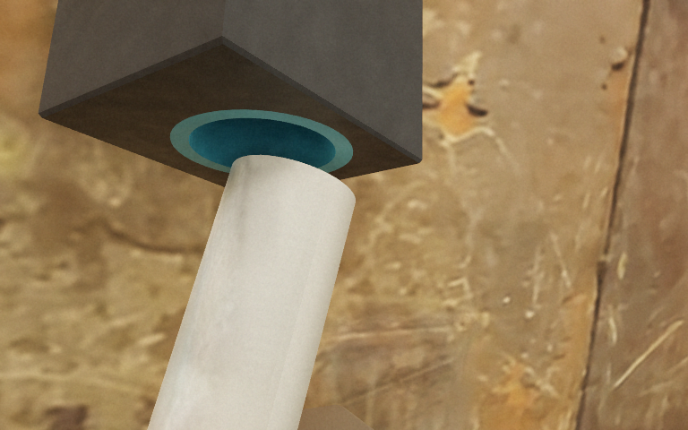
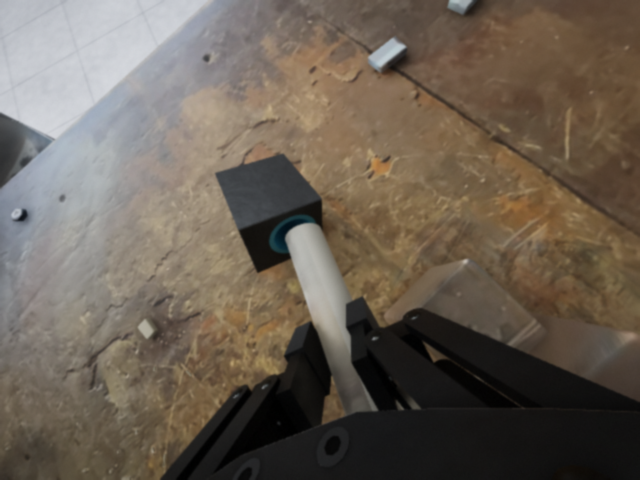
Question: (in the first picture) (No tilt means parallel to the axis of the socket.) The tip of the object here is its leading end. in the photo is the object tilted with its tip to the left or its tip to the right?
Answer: right
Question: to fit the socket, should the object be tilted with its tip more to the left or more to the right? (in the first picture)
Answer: left
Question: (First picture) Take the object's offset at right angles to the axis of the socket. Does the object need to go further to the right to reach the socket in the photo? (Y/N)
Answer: N
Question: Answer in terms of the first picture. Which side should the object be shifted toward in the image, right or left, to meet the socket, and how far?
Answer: Left, 5 mm
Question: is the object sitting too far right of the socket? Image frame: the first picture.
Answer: yes
